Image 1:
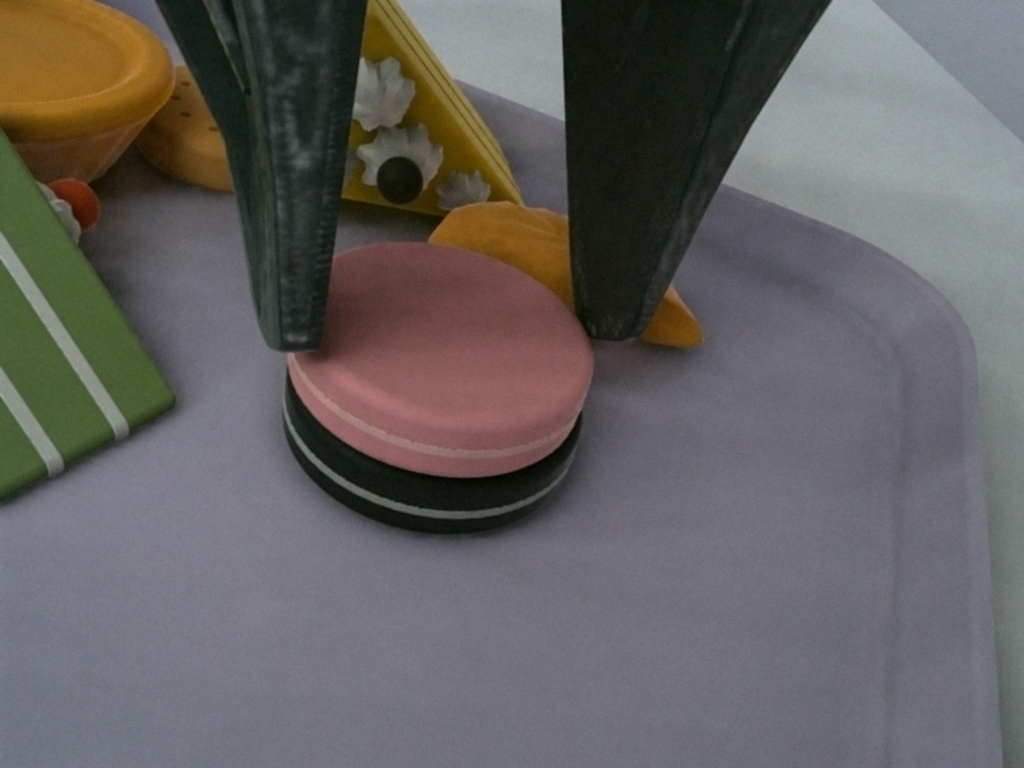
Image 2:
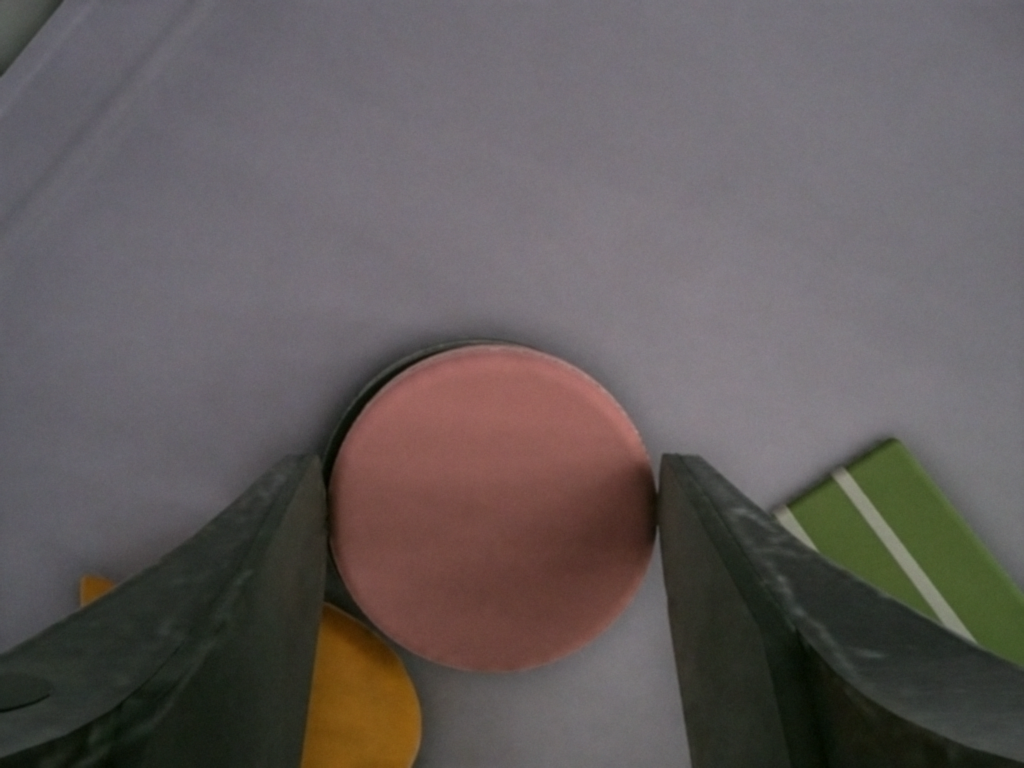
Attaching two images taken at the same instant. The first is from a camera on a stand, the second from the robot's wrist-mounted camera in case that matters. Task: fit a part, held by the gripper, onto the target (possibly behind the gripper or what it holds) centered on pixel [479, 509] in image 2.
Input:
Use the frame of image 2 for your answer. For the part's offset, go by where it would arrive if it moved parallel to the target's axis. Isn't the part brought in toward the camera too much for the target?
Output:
Yes

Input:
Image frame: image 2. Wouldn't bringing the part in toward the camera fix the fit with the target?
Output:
No

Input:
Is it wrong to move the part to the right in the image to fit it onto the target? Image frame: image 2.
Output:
Yes

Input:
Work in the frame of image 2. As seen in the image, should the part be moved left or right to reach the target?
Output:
Left

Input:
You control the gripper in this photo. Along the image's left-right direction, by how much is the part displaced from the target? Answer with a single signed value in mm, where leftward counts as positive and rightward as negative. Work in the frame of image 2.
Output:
-2.0 mm
